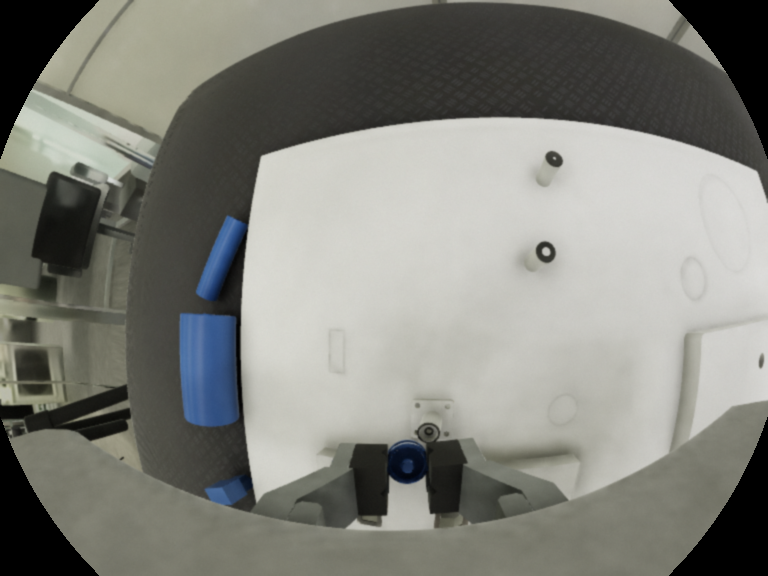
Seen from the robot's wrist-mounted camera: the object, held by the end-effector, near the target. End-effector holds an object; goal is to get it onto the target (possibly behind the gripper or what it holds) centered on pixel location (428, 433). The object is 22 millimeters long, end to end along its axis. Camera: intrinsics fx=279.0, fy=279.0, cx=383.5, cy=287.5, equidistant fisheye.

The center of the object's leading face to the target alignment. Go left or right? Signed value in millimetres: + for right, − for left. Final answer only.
4.3
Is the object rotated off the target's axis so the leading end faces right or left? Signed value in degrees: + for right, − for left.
-4
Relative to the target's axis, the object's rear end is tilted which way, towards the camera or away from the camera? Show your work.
Leading end at [406, 458]
20 mm back along its center line: [407, 466]
If it were straight, that would be at [394, 487]
The difference has a component of 21.3 px towards the camera
At about 2.72 px/mm, that's 21.3 / 2.72 = 7.8 mm
Its rear end leans asin(7.8 / 20) = 23° that way, so its leading end points away from the camera
So: Towards
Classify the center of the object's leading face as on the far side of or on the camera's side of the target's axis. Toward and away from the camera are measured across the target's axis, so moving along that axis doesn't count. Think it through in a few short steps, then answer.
Leading end at [406, 458], target at [428, 433]
Gap along the axis ≈ 4.6 mm
Pushed straight on, it lands at [409, 453]
Its miss has a component of 24.4 px away from the camera
Scale that way ≈ 2.38 px/mm
Offset = 24.4 / 2.38 = 10.3 mm
So: Far side
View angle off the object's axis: 7°
